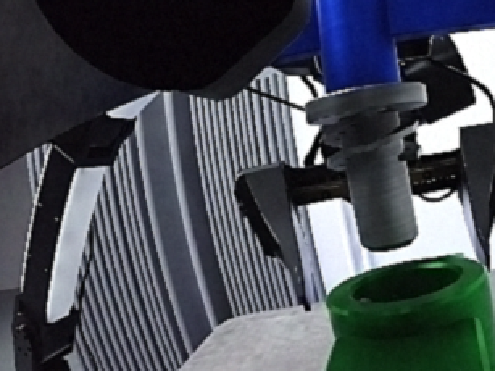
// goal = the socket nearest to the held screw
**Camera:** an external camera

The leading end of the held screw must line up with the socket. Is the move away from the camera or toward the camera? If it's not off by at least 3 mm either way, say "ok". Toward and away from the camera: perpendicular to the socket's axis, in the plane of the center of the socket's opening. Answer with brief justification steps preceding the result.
Bottom at [390, 245], socket at [404, 280]
Gap along the axis ≈ 4.8 mm
Pushed straight in, it lands at [395, 268]
Its miss has a component of 14.5 px away from the camera
Scale that way ≈ 1.38 px/mm
Offset = 14.5 / 1.38 = 10.5 mm
Final answer: Toward
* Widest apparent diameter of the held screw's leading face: 59 px
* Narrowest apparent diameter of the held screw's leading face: 13 px
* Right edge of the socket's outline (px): [459, 269]
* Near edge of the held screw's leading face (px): [392, 252]
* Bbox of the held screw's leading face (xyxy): [362, 237, 420, 254]
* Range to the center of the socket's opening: 8.1 cm
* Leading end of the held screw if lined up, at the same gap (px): [399, 255]
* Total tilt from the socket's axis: 1 degree
